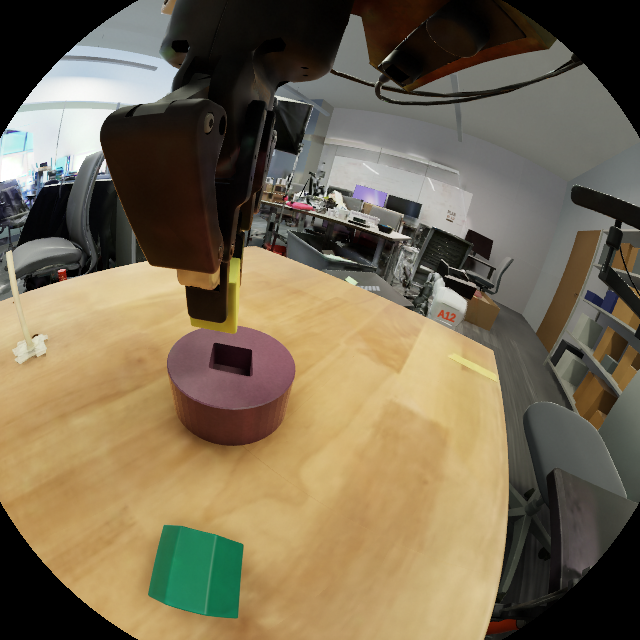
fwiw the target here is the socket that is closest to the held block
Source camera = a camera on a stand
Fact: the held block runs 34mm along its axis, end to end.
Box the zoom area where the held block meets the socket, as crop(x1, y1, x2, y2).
crop(170, 290, 310, 430)
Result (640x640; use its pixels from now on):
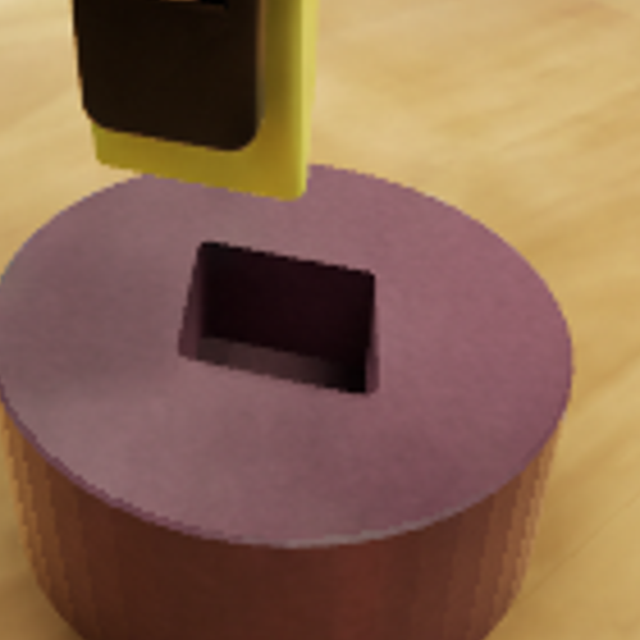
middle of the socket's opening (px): [281, 313]
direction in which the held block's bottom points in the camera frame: [-0.21, 0.77, 0.61]
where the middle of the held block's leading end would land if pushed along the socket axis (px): [206, 318]

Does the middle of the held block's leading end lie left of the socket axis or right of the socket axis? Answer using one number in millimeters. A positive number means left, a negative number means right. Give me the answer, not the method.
12

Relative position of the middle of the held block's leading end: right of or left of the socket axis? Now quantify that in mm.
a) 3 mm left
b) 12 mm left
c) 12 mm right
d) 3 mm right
b

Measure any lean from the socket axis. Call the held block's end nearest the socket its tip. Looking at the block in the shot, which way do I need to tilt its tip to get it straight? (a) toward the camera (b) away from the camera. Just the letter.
a

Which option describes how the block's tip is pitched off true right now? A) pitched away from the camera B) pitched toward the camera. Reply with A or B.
A
